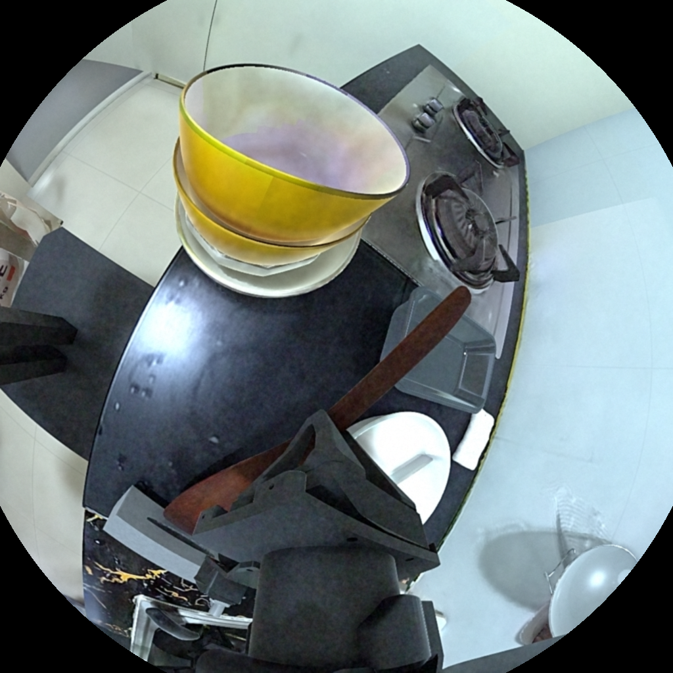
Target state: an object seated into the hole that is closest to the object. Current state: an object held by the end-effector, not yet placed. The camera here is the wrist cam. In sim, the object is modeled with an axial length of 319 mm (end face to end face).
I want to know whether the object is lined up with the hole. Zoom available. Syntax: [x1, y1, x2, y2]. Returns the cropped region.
[90, 320, 410, 640]
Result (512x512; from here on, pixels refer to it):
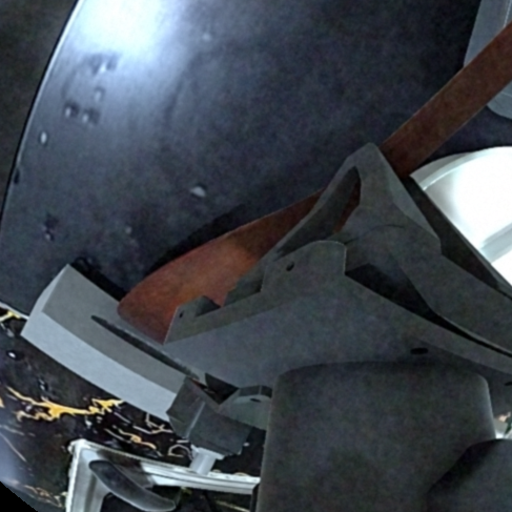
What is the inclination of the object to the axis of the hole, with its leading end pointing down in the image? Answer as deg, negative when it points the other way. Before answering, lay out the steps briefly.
Leading end at [160, 344]
50 mm back along its center line: [205, 313]
If it were straight, that would be at [206, 314]
The difference has a component of 1.3 px up in the image
At about 1.89 px/mm, that's 1.3 / 1.89 = 0.7 mm
Its back end leans asin(0.7 / 50) = 1° that way, so its leading end points down in the image
Answer: 1
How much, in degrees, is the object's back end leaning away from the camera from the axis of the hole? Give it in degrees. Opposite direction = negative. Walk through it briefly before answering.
Leading end at [160, 344]
50 mm back along its center line: [205, 313]
If it were straight, that would be at [206, 314]
The difference has a component of 0.1 px away from the camera
At about 1.21 px/mm, that's 0.1 / 1.21 = 0.1 mm
Its back end leans asin(0.1 / 50) = 0° that way
Answer: 0
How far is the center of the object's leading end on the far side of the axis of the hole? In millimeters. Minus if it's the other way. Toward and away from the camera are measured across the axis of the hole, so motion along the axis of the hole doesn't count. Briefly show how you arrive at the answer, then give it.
Leading end at [160, 344], hole at [147, 347]
Gap along the axis ≈ 8.6 mm
Pushed straight in, it lands at [154, 348]
Its miss has a component of 4.9 px away from the camera
Scale that way ≈ 1.18 px/mm
Offset = 4.9 / 1.18 = 4.2 mm
Answer: 4.2
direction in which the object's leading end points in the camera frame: [-0.73, 0.68, -0.03]
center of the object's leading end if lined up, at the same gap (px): [154, 343]
